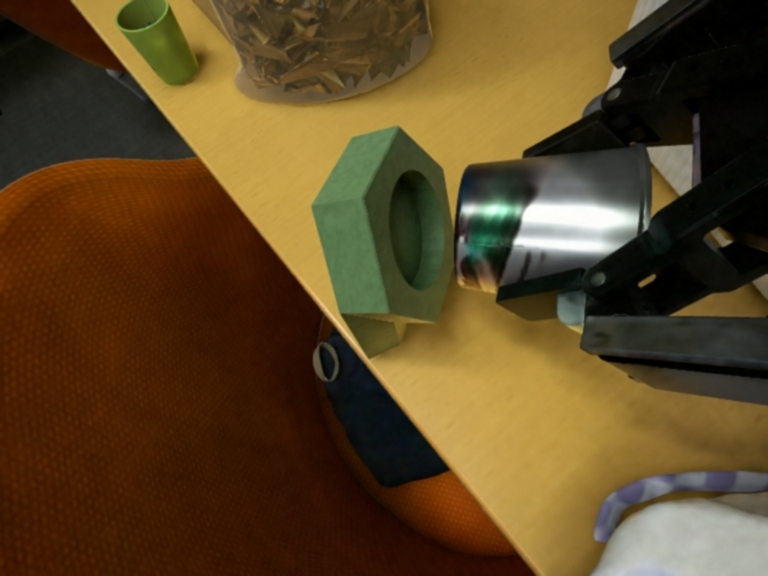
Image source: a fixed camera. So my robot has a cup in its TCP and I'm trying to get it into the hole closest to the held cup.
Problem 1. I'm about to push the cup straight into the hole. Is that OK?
No. Swing the cup's rear end 9° toward the top of the picture and 13° nearer to the camera, pivoting on its leading end. Then push it straight in.
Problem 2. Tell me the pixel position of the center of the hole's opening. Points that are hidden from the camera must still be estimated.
(419, 230)
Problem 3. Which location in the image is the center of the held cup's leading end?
(462, 226)
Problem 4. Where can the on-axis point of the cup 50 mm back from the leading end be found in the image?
(586, 231)
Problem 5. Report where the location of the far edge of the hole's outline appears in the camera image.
(443, 228)
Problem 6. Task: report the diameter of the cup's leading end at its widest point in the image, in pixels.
121 px
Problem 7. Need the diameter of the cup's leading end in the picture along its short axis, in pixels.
17 px
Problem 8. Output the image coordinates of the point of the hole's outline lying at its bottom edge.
(425, 289)
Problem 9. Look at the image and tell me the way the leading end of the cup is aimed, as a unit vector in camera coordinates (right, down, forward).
[-0.95, -0.09, 0.30]
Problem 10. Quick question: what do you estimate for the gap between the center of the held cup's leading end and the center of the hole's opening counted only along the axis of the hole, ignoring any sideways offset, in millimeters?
21 mm
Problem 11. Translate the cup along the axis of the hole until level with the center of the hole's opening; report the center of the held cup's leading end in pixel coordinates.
(419, 231)
